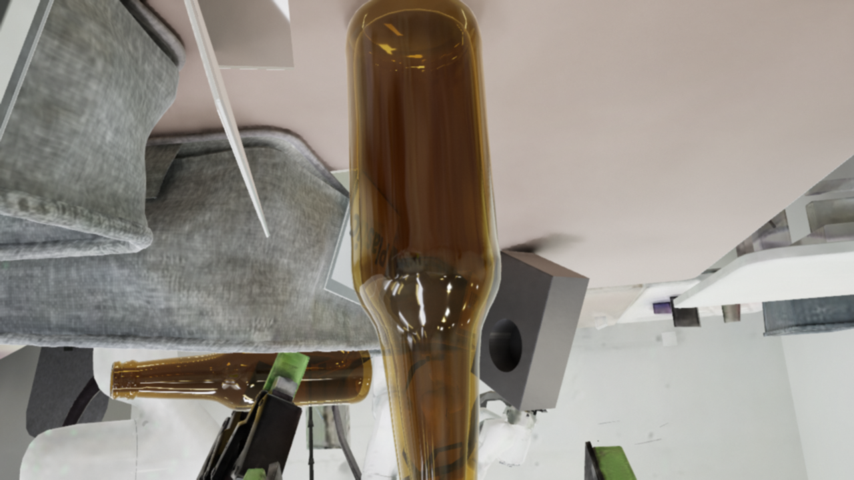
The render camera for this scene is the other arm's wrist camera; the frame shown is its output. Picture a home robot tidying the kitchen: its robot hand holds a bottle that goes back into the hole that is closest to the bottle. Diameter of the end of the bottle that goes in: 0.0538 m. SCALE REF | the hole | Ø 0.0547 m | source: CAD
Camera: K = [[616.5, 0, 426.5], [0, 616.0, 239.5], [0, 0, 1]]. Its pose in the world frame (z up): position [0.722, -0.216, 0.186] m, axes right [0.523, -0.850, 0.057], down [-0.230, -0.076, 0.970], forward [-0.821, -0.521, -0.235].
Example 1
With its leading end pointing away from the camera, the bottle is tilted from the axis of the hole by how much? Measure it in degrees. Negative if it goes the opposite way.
-1
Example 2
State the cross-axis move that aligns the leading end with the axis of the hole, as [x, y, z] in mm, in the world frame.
[-20.8, 0.0, -21.9]
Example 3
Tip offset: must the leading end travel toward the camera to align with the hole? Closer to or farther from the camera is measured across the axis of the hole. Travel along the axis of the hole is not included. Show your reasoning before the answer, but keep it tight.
Leading end at (361,371), hole at (504,345)
Gap along the axis ≈ 174.9 mm
Pushed straight in, it lands at (519,365)
Its miss has a component of 13.8 px toward the camera
Scale that way ≈ 0.63 px/mm
Offset = 13.8 / 0.63 = 21.9 mm
Answer: no
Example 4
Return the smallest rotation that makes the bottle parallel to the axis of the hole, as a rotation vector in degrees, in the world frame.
[0, 0, -1]
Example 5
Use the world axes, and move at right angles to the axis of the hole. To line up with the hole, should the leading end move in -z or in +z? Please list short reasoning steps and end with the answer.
Move down in the image ≈ -20.7 mm, along [-0.06, 0.00, 1.00]
Move away from the camera ≈ 22.0 mm, along [-1.00, 0.00, -0.06]
z: -20.7 × 1.0 + 22.0 × -0.06 = -22.0 mm
Answer: -z
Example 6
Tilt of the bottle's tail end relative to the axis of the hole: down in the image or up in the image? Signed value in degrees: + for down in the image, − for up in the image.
0
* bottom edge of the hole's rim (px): (506,372)
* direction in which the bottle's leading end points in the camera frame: [0.86, 0.08, 0.51]
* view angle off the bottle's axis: 65°
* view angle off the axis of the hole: 51°
